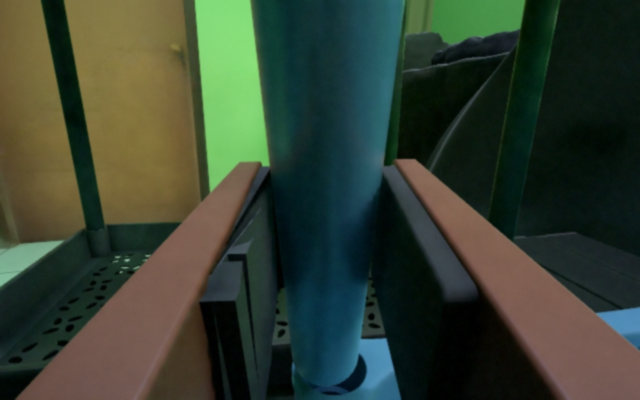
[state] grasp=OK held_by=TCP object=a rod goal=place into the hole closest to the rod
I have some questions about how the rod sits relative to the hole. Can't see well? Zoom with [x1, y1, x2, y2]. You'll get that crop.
[180, 80, 500, 400]
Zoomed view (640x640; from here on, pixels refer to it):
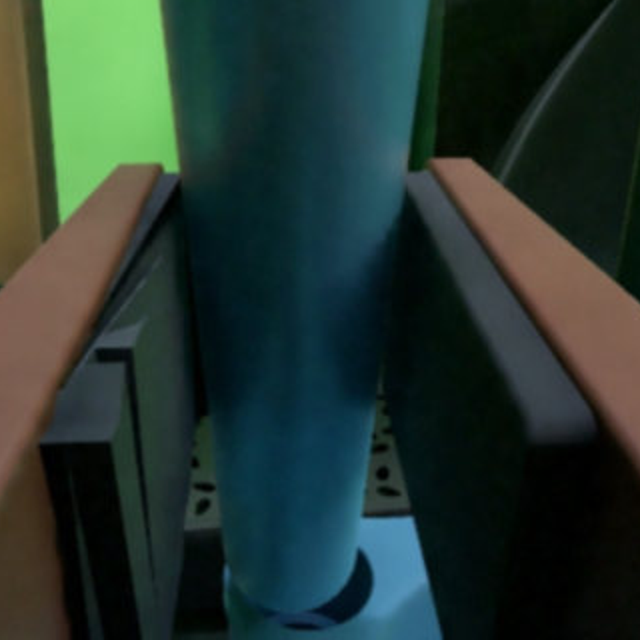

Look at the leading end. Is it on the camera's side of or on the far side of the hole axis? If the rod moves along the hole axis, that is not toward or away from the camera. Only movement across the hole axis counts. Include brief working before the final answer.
Leading end at (290, 550), hole at (304, 570)
Gap along the axis ≈ 7.0 mm
Pushed straight in, it lands at (288, 592)
Its miss has a component of 22.4 px towards the camera
Scale that way ≈ 5.58 px/mm
Offset = 22.4 / 5.58 = 4.0 mm
Answer: Camera's side

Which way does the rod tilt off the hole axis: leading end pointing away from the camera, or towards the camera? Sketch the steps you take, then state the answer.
If it were straight, the rod would be seen about 48° from end-on
It's seen about 32° from end-on
Its rear end leans 48 - 32 = 16° towards the camera, so its leading end points away from the camera
Answer: Away
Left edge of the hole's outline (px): (237, 567)
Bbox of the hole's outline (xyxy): [237, 523, 372, 628]
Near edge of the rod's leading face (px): (287, 617)
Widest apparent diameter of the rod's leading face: 131 px
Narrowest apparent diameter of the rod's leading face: 123 px
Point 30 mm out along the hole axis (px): (311, 383)
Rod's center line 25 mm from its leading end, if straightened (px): (294, 384)
